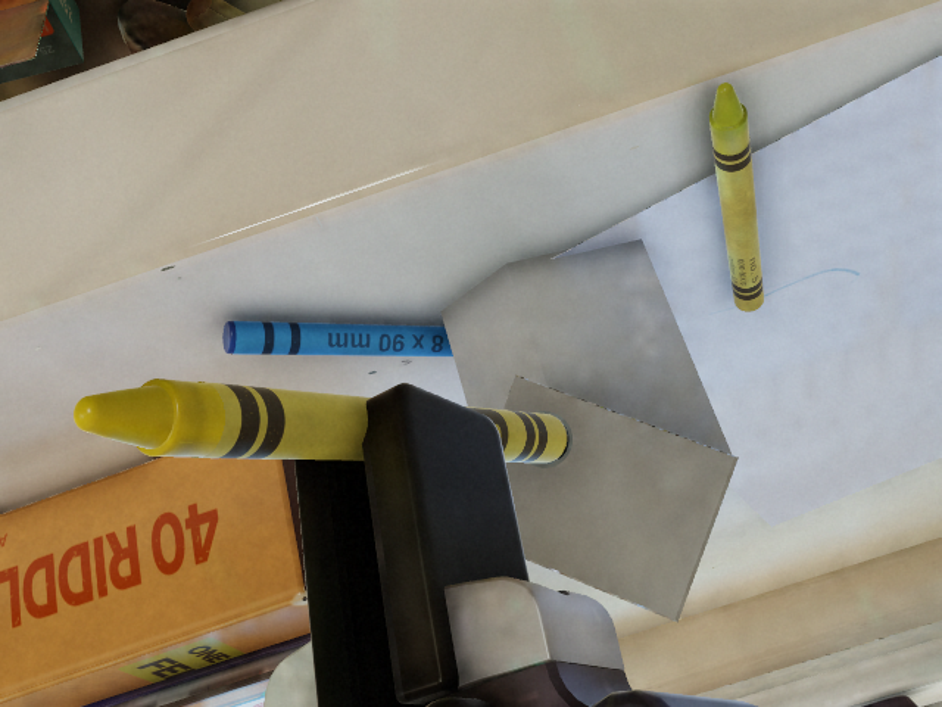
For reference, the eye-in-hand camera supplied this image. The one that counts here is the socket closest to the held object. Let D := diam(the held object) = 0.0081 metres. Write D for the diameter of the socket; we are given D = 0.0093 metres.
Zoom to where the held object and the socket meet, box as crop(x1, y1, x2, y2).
crop(490, 350, 650, 510)
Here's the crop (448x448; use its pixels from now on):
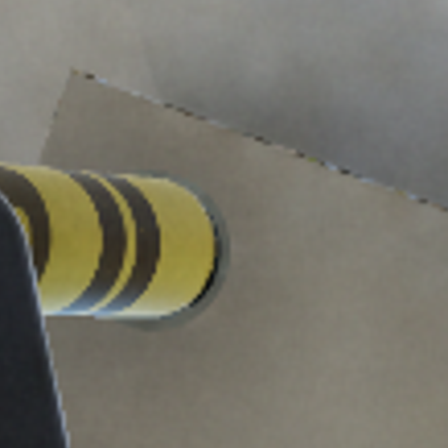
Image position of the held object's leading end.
(159, 247)
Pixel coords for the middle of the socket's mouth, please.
(151, 250)
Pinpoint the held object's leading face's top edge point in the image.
(159, 178)
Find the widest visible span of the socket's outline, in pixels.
140
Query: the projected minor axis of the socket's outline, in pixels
136
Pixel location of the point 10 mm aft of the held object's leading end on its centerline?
(73, 242)
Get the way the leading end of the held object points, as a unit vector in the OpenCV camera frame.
[0.55, 0.09, 0.83]
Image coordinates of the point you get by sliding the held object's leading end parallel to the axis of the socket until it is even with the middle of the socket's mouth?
(207, 250)
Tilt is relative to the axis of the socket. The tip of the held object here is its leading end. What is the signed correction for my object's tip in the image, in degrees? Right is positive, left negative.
-21°
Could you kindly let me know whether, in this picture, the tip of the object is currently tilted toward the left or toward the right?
The tip is tilted toward the right.
